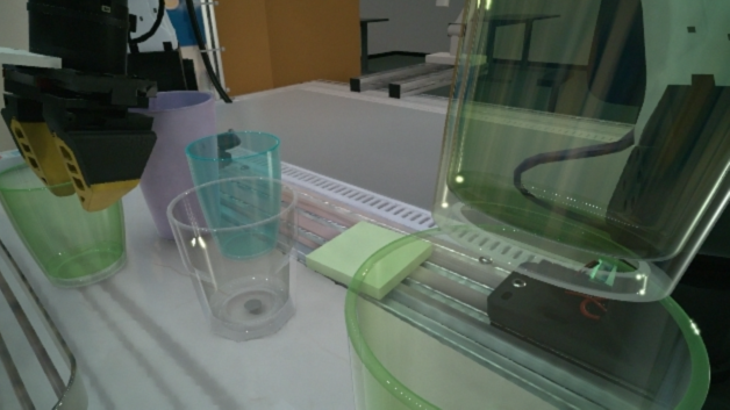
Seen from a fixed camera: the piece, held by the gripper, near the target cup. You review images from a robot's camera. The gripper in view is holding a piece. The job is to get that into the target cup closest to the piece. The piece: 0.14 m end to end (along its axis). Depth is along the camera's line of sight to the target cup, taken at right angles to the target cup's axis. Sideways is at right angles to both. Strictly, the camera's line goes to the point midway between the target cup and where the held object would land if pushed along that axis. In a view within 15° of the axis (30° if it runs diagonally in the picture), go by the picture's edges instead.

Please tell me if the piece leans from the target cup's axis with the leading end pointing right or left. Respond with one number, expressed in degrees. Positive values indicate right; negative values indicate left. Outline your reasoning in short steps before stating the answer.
Leading end at (540,245)
50 mm back along its center line: (608,52)
If it were straight, that would be at (574,47)
The difference has a component of 38.4 px right
At about 4.88 px/mm, that's 38.4 / 4.88 = 7.9 mm
Its rear end leans asin(7.9 / 50) = 9° that way, so its leading end points left
Answer: -9
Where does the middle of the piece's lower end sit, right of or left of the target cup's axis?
Right
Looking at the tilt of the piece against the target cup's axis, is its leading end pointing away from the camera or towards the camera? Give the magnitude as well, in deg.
Towards, 14°
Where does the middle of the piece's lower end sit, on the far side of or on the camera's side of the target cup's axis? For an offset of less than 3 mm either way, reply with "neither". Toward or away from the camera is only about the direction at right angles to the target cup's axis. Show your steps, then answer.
Leading end at (540,245), target cup at (508,299)
Gap along the axis ≈ 9.3 mm
Pushed straight in, it lands at (535,274)
Its miss has a component of 30.4 px away from the camera
Scale that way ≈ 2.13 px/mm
Offset = 30.4 / 2.13 = 14.3 mm
Answer: Far side
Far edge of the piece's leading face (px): (537,220)
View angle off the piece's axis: 76°
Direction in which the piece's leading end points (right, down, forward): [-0.22, 0.94, 0.26]
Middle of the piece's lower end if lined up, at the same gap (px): (513,268)
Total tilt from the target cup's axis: 17°
